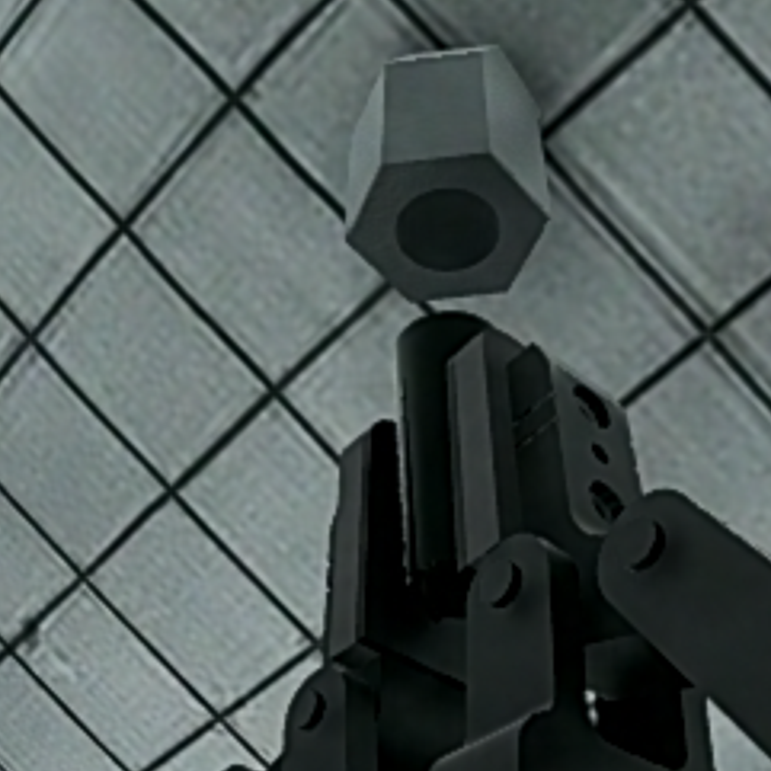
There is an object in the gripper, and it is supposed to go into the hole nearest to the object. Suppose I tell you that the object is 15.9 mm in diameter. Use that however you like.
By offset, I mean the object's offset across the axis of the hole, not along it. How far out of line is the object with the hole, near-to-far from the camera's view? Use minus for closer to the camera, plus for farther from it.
+2.3 mm

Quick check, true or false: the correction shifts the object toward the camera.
True

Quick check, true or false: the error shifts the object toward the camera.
False
